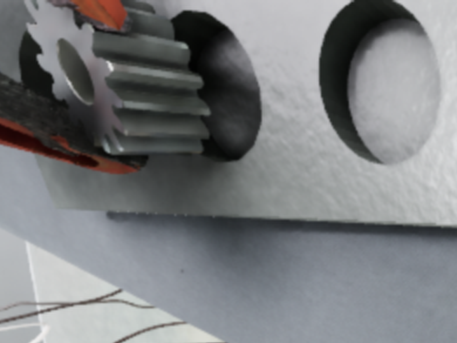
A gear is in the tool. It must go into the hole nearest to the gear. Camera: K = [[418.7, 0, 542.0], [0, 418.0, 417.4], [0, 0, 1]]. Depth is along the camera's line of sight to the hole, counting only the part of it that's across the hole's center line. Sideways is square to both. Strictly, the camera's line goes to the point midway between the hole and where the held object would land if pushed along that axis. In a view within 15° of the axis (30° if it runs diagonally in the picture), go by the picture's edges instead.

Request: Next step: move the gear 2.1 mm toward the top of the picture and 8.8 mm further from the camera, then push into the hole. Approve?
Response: Not yet. That move goes the wrong way. Swing the gear's tail end 10 deg toward the top of the picture and 10 deg nearer to the camera, pivoting on its leading end. Shift the gear 2.1 mm toward the top of the picture and 8.8 mm nearer to the camera. Then slide it straight in.
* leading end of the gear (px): [168, 84]
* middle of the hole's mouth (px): [208, 90]
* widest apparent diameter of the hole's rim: 159 px
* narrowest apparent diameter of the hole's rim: 96 px
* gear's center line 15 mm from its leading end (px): [116, 78]
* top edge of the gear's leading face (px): [146, 2]
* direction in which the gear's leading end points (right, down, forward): [0.45, -0.46, 0.77]
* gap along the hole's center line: 7.2 mm
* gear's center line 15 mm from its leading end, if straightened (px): [119, 69]
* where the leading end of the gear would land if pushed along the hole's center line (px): [188, 91]
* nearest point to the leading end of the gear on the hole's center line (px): [188, 84]
